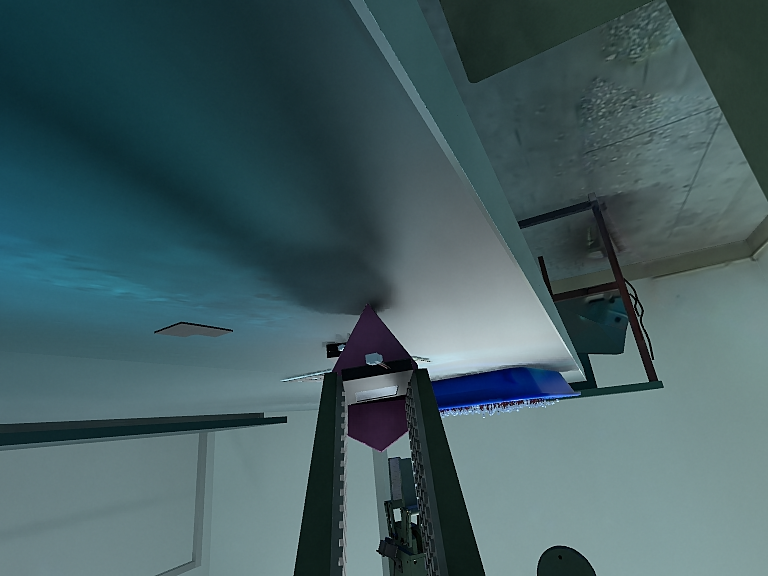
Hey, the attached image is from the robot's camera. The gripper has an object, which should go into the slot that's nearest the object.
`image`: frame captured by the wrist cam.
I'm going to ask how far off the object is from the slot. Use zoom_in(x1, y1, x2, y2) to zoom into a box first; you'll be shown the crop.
zoom_in(300, 310, 430, 440)
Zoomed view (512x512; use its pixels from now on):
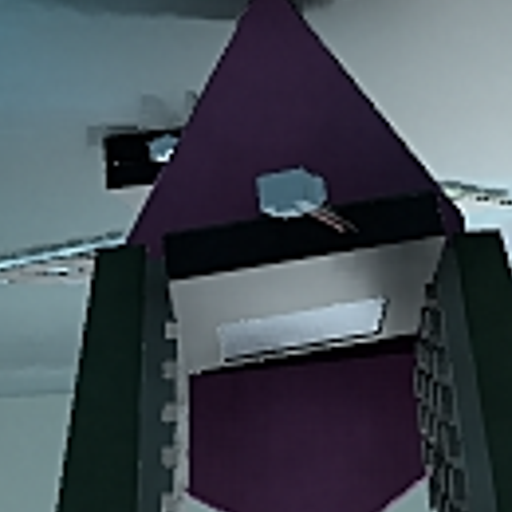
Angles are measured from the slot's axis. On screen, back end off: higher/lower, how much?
Higher, 12.4°
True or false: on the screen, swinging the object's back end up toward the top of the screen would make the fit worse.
True
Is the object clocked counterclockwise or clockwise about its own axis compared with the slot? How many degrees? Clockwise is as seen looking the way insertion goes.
counterclockwise, 4.7°
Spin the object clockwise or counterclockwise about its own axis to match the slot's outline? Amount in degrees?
clockwise, 4.7°
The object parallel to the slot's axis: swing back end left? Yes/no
yes
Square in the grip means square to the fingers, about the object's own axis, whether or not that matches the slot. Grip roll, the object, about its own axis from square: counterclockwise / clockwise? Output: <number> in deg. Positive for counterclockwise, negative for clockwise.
+7.2
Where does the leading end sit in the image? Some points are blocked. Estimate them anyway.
(297, 332)
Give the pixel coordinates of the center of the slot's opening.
(299, 338)
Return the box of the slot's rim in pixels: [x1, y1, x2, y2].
[181, 299, 420, 378]
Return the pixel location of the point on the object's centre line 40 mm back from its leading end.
(306, 194)
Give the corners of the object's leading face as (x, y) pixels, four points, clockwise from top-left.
(178, 331), (407, 291), (416, 332), (183, 373)
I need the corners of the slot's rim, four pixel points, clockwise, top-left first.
(181, 325), (413, 299), (420, 351), (184, 378)
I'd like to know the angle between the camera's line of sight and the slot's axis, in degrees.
5.7°
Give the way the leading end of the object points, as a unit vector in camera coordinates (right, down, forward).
[-0.04, 0.52, 0.85]
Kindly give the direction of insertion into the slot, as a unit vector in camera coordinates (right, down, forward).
[0.06, 0.33, 0.94]
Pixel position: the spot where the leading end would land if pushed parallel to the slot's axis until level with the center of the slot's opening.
(302, 335)
